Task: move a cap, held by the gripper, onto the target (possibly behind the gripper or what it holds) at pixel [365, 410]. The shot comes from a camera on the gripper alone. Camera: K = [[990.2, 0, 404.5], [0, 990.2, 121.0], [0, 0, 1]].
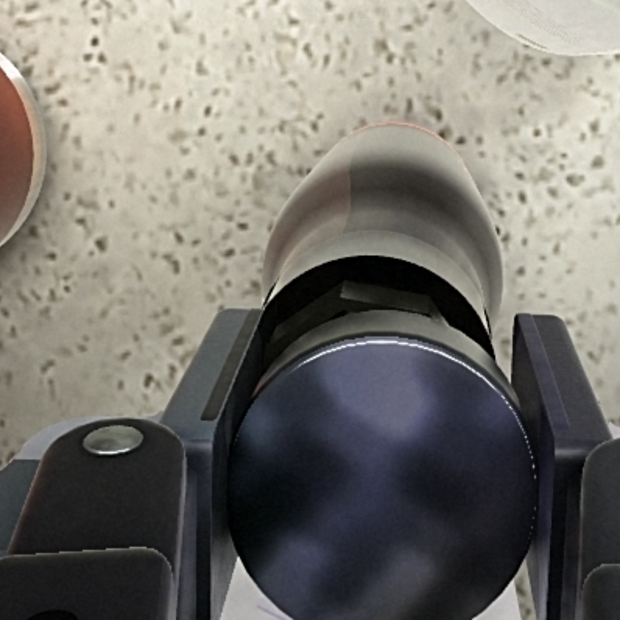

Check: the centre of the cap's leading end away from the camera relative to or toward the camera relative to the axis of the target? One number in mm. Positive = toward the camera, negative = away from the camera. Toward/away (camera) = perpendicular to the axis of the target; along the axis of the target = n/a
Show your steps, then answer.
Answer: Leading end at (384, 450), target at (365, 410)
Gap along the axis ≈ 2.9 mm
Pushed straight on, it lands at (385, 440)
Its miss has a component of 27.5 px away from the camera
Scale that way ≈ 8.38 px/mm
Offset = 27.5 / 8.38 = 3.3 mm
=> -3.3
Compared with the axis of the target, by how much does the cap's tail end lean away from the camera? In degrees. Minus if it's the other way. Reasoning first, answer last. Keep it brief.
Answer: Leading end at (384, 450)
10 mm back along its center line: (382, 484)
If it were straight, that would be at (382, 489)
The difference has a component of 4.8 px toward the camera
At about 9.38 px/mm, that's 4.8 / 9.38 = 0.5 mm
Its tail end leans asin(0.5 / 10) = 3° that way, so its leading end points away from the camera
=> -3
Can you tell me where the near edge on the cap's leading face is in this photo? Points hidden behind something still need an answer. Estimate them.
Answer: (398, 308)
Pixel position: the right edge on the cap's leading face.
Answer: (527, 464)
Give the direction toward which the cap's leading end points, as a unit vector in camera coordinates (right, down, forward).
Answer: [0.01, -0.02, 1.00]
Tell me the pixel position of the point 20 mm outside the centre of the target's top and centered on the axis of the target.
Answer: (355, 486)
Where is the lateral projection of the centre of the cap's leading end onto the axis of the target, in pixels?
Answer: (364, 420)
